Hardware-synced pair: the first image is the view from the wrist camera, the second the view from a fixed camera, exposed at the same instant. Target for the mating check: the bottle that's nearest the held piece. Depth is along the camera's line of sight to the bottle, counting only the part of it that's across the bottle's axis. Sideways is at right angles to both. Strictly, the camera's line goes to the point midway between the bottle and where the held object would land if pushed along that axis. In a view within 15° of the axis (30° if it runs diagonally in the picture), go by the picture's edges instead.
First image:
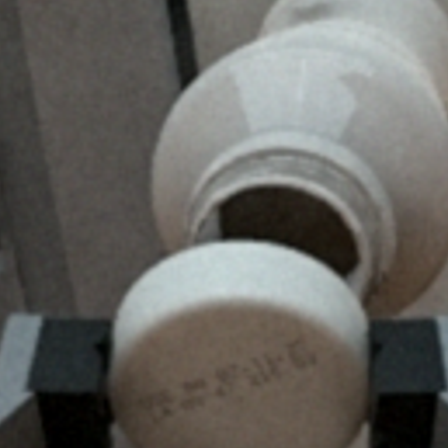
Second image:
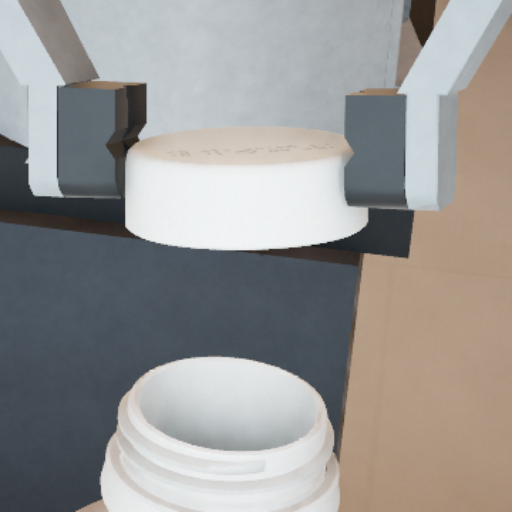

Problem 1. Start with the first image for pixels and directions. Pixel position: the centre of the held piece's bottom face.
(241,346)
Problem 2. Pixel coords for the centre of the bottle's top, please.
(276,266)
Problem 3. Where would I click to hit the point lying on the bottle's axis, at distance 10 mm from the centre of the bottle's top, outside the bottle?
(267,288)
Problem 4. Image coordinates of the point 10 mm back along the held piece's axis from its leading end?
(240,389)
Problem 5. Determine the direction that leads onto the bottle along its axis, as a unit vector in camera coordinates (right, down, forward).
[0.17, -0.20, 0.96]
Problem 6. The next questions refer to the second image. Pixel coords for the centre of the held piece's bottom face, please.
(246,224)
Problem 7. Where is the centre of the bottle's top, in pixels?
(228,402)
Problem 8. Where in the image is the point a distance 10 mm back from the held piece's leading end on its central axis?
(245,162)
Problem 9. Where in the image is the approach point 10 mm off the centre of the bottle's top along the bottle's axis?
(233,349)
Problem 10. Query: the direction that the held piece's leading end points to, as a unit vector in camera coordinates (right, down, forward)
[0.02, 0.98, 0.22]
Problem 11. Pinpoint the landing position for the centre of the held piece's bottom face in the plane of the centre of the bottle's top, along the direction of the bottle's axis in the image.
(229,403)
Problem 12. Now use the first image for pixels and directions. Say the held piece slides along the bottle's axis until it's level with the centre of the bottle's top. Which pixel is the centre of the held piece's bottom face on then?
(275,265)
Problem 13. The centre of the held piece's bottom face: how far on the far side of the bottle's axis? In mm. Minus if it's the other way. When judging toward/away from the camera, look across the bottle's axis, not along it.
0.0
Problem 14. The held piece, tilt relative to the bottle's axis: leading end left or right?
left
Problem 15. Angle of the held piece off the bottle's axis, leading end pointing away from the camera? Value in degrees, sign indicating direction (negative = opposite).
-8
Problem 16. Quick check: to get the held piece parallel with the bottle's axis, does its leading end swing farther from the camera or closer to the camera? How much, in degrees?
8 deg farther
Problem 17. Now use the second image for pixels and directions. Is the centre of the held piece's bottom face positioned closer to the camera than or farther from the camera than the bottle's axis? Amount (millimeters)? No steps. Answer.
0.2 mm closer
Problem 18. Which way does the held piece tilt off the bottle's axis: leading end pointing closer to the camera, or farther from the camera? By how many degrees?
13 deg closer
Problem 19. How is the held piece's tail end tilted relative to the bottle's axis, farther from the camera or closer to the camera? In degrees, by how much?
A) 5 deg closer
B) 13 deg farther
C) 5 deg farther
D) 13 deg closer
B
